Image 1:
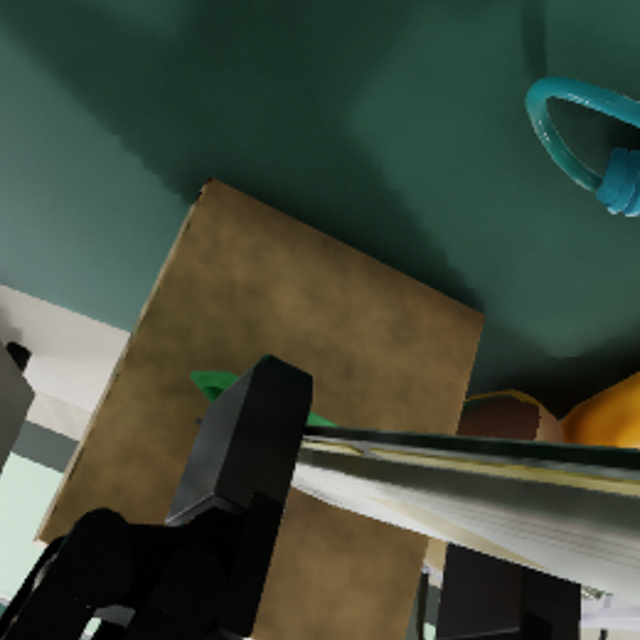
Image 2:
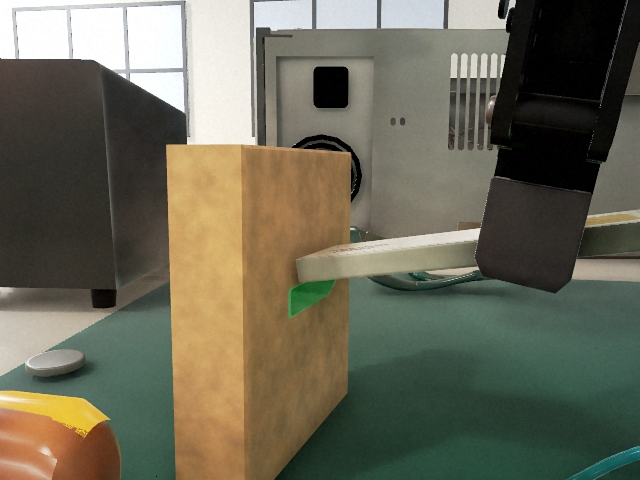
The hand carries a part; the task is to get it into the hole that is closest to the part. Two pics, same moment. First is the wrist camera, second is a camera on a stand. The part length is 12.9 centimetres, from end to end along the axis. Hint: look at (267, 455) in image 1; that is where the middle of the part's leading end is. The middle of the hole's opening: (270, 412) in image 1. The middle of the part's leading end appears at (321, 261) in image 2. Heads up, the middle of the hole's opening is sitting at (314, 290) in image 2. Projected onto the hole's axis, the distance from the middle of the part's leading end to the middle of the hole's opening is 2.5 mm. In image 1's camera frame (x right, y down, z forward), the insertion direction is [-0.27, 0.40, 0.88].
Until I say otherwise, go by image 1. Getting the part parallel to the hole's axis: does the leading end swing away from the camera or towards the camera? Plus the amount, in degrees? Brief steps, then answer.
Leading end at (267, 455)
50 mm back along its center line: (374, 477)
If it were straight, that would be at (382, 409)
The difference has a component of 34.1 px towards the camera
At about 6.6 px/mm, that's 34.1 / 6.6 = 5.2 mm
Its tail end leans asin(5.2 / 50) = 6° that way, so its leading end points away from the camera
Final answer: towards, 6°
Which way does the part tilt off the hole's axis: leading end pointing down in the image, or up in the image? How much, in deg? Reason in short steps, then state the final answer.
Leading end at (267, 455)
50 mm back along its center line: (374, 477)
If it were straight, that would be at (382, 409)
The difference has a component of 57.0 px down in the image
At about 7.79 px/mm, that's 57.0 / 7.79 = 7.3 mm
Its tail end leans asin(7.3 / 50) = 8° that way, so its leading end points up in the image
Final answer: up, 8°
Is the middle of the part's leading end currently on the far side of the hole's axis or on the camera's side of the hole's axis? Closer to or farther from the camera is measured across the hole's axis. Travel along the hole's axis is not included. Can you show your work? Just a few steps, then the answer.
Image 1: leading end at (267, 455), hole at (270, 412)
Image 2: leading end at (321, 261), hole at (314, 290)
Let g be the gap along the axis, d the offset away from image 1's camera, and s the offset downward in image 1
s ≈ 7.0 mm
In image 1 it looks -4.2 mm out along the axis: 0.36 g + 0.93 d - 0.05 s = -4.2
In image 2 it looks 0.9 mm out along the axis: 0.93 g - 0.18 d - 0.32 s = 0.9
Solving: g = 2.4 mm, d = -5.1 mm
Final answer: camera's side
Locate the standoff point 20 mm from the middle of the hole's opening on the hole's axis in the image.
(306, 393)
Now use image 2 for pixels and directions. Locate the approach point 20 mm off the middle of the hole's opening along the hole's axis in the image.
(385, 297)
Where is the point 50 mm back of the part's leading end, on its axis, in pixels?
(517, 240)
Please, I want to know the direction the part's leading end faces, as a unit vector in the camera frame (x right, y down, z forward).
[-0.90, 0.11, 0.41]
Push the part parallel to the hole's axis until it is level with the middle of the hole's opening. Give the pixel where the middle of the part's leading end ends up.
(312, 260)
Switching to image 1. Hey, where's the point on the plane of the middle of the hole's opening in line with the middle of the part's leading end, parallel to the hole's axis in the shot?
(263, 457)
